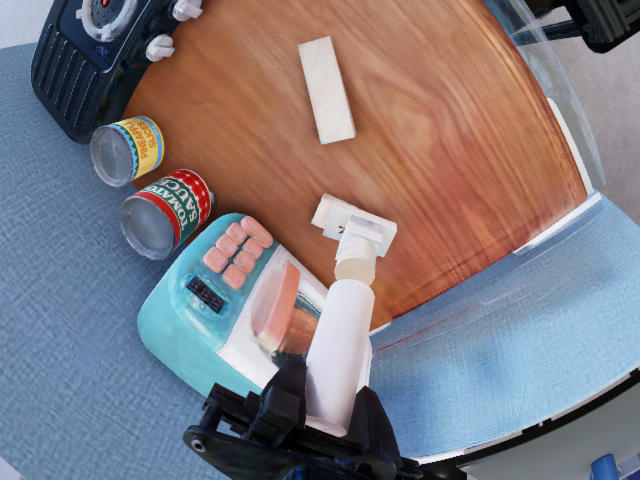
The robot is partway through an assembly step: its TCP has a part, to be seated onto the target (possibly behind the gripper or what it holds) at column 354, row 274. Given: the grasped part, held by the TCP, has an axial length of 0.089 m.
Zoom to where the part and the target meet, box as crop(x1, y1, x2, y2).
crop(180, 170, 490, 480)
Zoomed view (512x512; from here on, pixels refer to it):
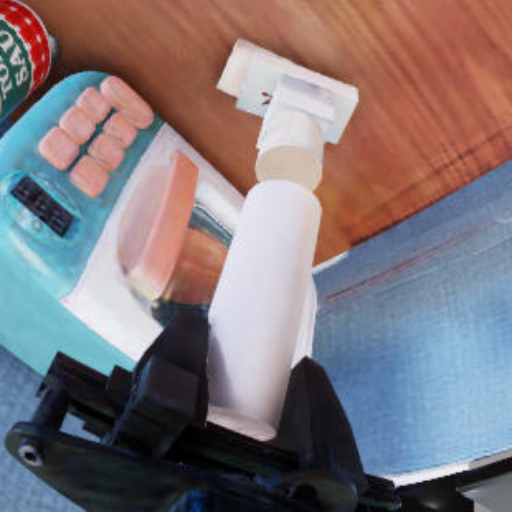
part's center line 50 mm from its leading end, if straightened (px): x=267, y=305

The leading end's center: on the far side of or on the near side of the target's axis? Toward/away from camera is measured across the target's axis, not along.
near side

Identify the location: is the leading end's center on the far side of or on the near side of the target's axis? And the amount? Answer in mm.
near side, 4.5 mm
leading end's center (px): x=283, y=206
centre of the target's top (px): x=288, y=172

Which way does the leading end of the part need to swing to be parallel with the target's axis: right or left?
left
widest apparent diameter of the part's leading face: 76 px
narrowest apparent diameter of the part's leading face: 51 px

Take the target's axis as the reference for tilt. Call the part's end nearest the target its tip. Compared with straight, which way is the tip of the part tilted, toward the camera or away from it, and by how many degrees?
Toward the camera, 9°
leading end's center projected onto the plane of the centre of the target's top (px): x=290, y=164
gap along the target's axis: 29.8 mm
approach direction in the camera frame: [0.18, -0.48, 0.86]
